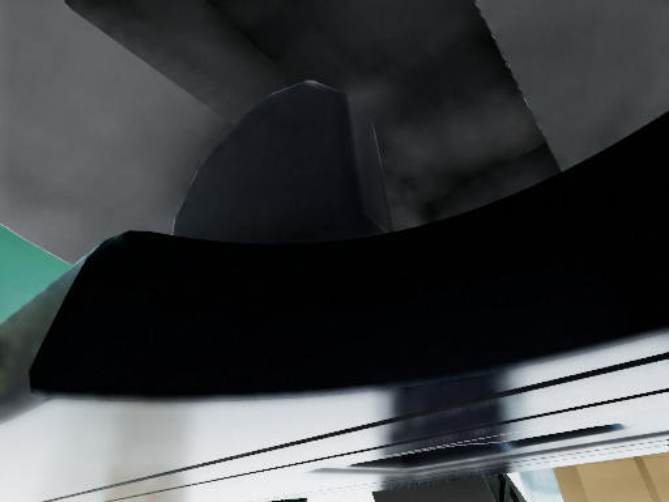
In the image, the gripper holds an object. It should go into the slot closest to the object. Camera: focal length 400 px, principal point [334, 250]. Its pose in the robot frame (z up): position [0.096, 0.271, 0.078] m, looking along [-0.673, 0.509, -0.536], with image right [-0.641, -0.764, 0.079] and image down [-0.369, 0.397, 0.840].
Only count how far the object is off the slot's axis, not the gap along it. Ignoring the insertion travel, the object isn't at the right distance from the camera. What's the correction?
Bring it closer to the camera.

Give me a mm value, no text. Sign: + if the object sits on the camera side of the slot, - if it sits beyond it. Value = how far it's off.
-16.0

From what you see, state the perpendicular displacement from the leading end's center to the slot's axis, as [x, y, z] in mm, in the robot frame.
[13.7, -8.7, 0.0]

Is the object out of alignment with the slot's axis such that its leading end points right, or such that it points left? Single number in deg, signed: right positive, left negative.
-1

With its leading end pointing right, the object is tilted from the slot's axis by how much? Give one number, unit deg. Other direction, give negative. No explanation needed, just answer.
-1

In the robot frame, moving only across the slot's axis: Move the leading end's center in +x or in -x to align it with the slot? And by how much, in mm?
+x, 13.7 mm

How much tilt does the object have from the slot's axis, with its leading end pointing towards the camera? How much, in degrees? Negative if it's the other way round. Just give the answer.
-1

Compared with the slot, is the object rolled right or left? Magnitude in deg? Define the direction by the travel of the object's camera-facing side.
Right, 1°

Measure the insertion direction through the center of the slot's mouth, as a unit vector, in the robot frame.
[0.00, 0.00, -1.00]

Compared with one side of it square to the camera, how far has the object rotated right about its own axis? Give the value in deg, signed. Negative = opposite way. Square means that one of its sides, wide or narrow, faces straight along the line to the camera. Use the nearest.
-23

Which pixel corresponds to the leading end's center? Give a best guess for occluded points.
[412, 240]

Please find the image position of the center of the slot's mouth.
[412, 147]

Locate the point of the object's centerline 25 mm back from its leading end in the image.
[454, 418]

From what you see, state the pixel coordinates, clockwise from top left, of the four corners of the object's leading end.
[215, 135], [282, 76], [514, 294], [468, 311]

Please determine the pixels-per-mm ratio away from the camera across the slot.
6.1

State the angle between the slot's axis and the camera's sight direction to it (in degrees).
45°

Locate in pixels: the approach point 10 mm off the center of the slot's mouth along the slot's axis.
[430, 214]

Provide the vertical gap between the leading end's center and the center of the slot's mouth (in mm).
2.5 mm

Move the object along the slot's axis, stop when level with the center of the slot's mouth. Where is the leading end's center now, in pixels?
[409, 226]

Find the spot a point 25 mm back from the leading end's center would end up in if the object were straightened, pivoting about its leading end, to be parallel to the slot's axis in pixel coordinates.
[452, 419]
